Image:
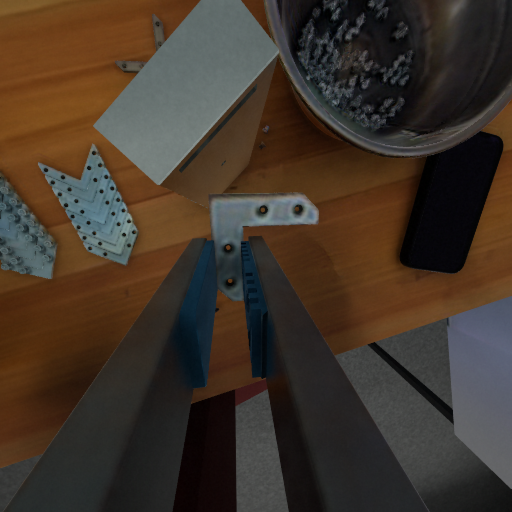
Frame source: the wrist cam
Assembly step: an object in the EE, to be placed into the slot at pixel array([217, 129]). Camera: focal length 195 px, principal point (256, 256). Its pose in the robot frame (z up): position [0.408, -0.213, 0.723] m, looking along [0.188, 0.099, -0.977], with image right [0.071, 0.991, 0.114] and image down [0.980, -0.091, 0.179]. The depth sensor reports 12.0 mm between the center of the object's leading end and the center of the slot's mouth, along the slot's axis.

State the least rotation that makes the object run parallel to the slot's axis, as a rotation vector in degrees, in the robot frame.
[0, 0, -1]
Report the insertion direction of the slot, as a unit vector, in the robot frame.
[-0.75, -0.67, 0.00]
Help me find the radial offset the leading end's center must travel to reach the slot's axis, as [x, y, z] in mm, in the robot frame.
[-12.7, 14.3, 2.9]
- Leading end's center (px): (208, 194)
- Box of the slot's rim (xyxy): [178, 82, 257, 172]
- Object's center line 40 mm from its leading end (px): (279, 260)
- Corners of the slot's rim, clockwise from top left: (257, 82), (256, 89), (181, 172), (178, 170)
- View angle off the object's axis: 81 degrees
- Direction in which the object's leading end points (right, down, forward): [-0.72, -0.66, -0.21]
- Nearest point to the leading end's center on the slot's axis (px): (242, 155)
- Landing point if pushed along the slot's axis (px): (184, 170)
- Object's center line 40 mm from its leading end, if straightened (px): (278, 261)
